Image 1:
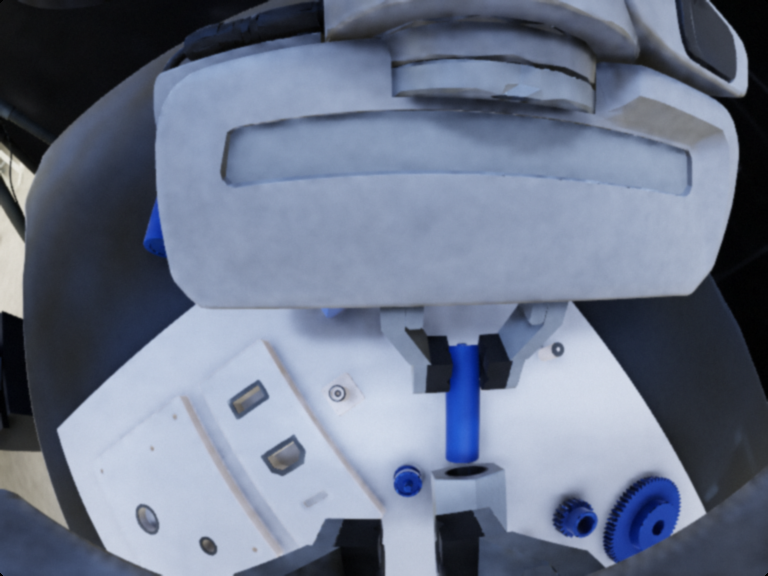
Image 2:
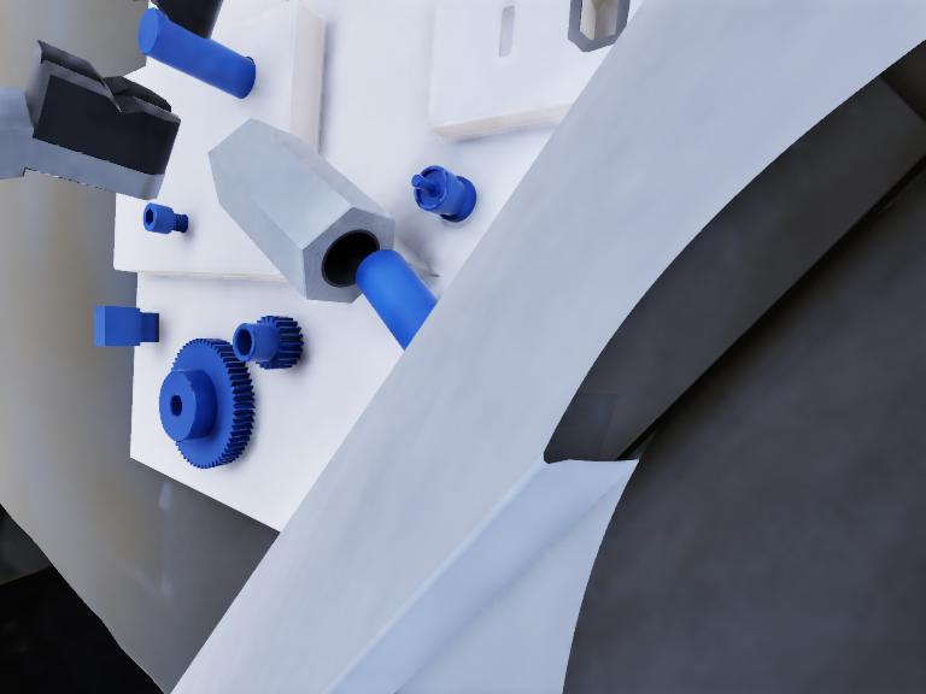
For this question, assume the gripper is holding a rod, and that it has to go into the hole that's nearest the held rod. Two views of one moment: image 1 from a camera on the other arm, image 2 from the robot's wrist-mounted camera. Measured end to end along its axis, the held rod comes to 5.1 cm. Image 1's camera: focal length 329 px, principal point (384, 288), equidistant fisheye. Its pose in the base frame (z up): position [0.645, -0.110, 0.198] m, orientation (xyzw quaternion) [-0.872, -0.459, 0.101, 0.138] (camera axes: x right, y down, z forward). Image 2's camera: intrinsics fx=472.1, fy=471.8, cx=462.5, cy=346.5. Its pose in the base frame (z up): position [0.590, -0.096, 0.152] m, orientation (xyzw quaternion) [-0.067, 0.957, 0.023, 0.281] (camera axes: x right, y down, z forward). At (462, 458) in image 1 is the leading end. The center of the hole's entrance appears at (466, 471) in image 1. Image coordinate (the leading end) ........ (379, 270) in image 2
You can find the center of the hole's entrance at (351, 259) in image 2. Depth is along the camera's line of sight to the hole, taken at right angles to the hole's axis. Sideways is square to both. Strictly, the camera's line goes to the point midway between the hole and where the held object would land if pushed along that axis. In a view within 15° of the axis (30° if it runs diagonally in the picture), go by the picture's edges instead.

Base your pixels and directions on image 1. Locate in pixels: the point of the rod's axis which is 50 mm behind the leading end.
(461, 344)

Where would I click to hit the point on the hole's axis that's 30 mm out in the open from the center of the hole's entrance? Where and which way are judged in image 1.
(461, 400)

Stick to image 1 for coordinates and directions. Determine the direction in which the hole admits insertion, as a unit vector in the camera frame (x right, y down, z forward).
[0.06, 0.94, -0.34]

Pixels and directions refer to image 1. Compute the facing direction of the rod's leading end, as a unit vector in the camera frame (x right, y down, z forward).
[0.01, 0.98, -0.18]

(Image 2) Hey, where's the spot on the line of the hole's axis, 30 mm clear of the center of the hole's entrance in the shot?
(421, 327)

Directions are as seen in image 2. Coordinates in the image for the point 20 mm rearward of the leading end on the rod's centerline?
(414, 315)

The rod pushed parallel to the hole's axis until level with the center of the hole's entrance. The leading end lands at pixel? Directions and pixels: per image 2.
(370, 262)

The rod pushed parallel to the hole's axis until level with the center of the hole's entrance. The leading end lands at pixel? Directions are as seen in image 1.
(462, 467)

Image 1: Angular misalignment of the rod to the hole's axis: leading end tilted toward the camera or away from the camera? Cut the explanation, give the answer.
Away

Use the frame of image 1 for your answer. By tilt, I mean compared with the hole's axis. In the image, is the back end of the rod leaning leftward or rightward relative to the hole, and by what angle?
Rightward, 5°

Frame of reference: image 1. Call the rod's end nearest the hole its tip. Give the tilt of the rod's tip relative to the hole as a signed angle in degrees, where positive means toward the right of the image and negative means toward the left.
-5°

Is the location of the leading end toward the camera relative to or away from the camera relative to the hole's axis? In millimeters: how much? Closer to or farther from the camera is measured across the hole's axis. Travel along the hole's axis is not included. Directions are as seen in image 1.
Away, 7 mm

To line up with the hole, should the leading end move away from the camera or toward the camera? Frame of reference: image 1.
Toward

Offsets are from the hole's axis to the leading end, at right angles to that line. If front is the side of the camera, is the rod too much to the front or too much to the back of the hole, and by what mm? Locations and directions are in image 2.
Too much to the back, 6 mm.

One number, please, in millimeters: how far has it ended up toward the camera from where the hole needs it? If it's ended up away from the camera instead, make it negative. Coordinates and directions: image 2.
-6 mm

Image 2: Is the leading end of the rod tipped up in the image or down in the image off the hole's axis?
Up

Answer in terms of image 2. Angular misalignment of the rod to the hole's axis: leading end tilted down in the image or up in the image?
Up
